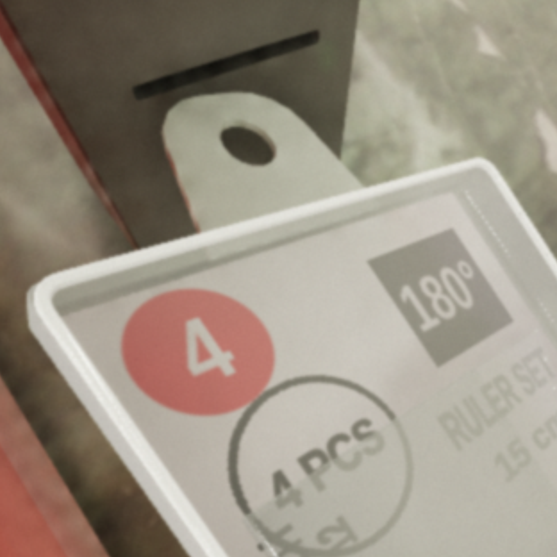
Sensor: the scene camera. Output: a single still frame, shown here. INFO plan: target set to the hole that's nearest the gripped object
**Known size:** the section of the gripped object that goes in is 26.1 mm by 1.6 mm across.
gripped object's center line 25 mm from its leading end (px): [316, 248]
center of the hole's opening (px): [232, 63]
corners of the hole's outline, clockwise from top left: [131, 86], [319, 28], [318, 43], [136, 101]
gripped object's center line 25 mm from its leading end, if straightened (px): [317, 245]
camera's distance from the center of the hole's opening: 10.2 cm

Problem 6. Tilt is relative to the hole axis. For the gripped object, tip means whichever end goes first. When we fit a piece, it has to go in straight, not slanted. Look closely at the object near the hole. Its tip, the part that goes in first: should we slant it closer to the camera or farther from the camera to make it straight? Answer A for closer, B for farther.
B

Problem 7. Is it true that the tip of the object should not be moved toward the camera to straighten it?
Yes

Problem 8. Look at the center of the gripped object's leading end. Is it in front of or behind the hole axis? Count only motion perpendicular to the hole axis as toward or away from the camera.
in front

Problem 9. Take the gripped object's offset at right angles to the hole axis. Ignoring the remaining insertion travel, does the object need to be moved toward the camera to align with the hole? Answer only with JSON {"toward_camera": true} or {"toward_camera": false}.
{"toward_camera": false}
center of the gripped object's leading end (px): [215, 96]
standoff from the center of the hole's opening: 3.5 mm

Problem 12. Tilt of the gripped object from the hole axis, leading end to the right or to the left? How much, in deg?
right, 1 degree

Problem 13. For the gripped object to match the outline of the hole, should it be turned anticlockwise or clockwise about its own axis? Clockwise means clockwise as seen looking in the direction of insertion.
anticlockwise

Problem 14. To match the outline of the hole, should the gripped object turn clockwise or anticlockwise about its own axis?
anticlockwise
